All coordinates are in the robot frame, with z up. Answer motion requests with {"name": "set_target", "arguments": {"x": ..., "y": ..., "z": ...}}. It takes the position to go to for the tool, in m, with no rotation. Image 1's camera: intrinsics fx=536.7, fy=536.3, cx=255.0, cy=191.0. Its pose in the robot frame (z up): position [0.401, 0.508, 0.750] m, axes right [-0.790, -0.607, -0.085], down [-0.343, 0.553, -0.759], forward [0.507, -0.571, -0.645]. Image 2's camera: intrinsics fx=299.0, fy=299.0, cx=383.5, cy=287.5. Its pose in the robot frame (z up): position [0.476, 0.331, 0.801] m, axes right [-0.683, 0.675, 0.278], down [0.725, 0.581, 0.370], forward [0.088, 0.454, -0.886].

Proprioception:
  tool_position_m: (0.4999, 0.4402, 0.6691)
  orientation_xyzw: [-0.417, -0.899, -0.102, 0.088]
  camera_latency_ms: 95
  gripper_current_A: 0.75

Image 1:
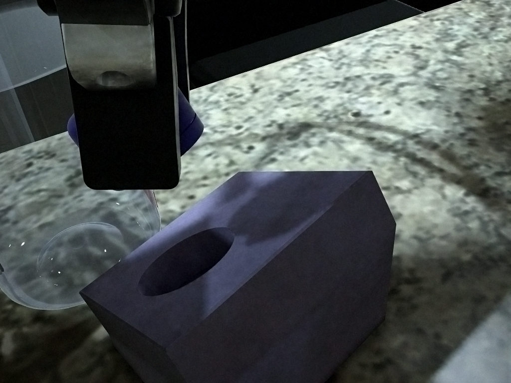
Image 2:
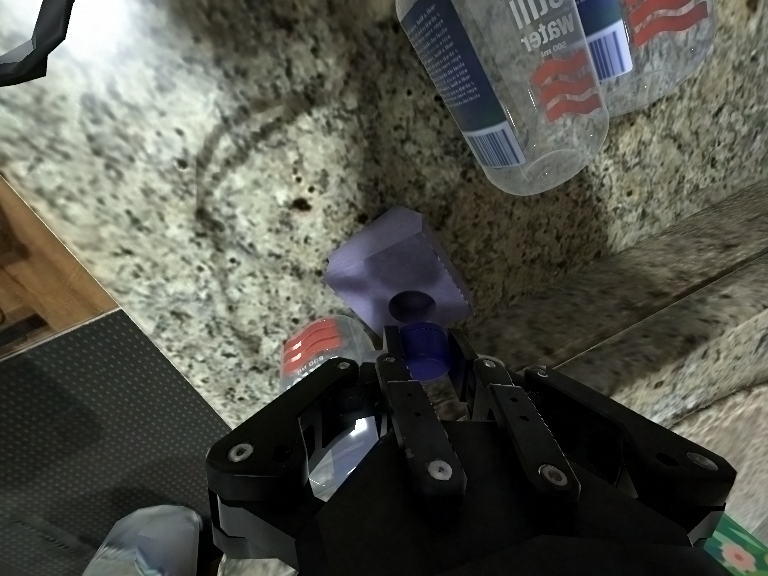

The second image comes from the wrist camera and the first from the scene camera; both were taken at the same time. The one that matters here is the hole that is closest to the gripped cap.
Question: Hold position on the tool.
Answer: {"name": "set_target", "arguments": {"x": 0.4999, "y": 0.4402, "z": 0.6691}}
